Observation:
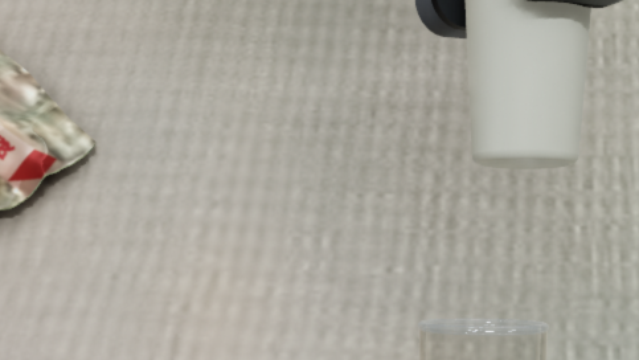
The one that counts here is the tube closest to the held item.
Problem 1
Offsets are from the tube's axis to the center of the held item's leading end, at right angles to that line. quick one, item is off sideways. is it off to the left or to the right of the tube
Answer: to the right
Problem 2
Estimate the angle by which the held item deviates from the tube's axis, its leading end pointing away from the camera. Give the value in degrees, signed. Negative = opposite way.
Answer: -0.2
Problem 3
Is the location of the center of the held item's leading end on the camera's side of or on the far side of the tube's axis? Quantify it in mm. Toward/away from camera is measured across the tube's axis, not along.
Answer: Unclear from this view: somewhere between 1.0 mm to the far side and 14.0 mm to the far side. A closer look or another angle would help.
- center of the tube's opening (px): (483, 322)
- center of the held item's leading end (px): (525, 164)
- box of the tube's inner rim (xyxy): [426, 318, 539, 326]
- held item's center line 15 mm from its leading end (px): (527, 58)
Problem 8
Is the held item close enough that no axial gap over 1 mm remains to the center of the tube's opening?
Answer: no
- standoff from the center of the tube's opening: 23.8 mm
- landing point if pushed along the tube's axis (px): (520, 321)
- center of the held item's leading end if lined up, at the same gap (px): (486, 161)
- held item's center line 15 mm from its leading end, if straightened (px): (527, 58)
